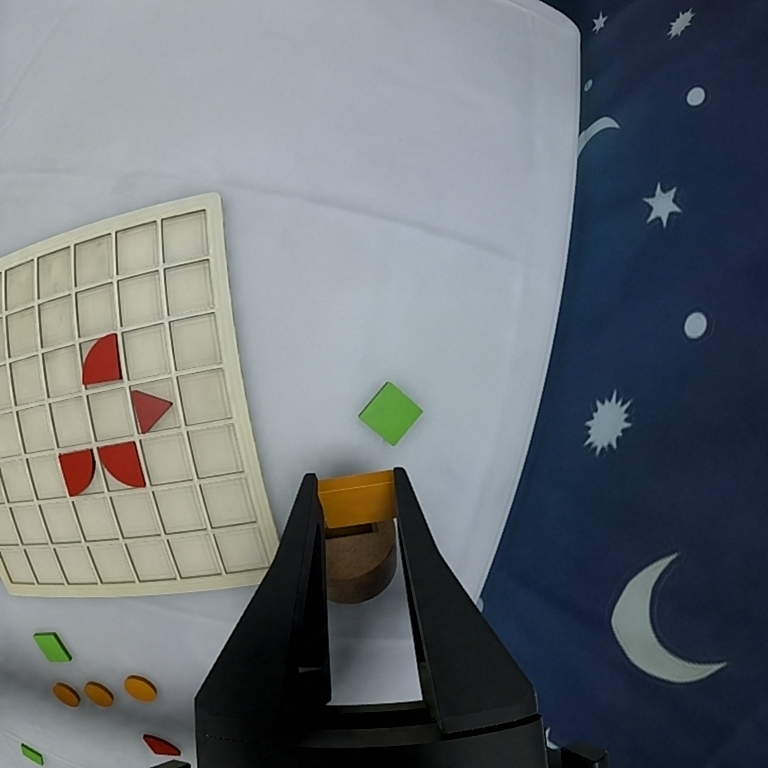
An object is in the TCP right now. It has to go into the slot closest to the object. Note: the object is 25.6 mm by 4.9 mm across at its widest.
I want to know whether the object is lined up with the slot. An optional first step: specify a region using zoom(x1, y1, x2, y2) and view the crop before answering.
zoom(270, 460, 460, 650)
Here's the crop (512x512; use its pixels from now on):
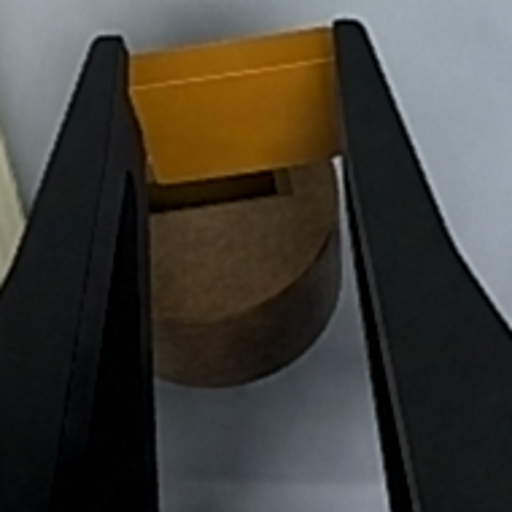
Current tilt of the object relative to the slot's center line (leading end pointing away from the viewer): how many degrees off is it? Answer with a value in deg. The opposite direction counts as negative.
+6
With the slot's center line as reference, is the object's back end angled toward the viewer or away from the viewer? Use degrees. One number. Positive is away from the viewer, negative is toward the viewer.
-6
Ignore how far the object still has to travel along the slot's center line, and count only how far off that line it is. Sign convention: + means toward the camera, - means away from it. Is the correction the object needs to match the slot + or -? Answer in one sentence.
The correction is -.
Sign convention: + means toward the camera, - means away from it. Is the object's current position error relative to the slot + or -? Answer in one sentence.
The error is +.
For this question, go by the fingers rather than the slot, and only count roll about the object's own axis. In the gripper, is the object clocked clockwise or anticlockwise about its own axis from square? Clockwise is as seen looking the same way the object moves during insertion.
Anticlockwise
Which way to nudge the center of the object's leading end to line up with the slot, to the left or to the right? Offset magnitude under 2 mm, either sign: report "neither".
Left
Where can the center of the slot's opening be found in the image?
[194, 192]
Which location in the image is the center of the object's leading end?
[248, 156]
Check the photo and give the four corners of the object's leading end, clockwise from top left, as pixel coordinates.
[154, 154], [337, 126], [344, 157], [157, 185]
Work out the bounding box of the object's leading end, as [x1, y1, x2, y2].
[154, 126, 344, 185]
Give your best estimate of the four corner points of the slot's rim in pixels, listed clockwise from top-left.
[113, 189], [271, 165], [277, 194], [116, 218]
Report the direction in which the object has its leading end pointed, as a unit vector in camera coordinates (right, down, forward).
[0.04, 0.73, 0.69]
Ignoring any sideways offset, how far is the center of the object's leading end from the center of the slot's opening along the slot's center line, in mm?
26.8 mm
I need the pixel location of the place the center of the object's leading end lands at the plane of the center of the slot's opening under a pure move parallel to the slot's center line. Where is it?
[263, 247]
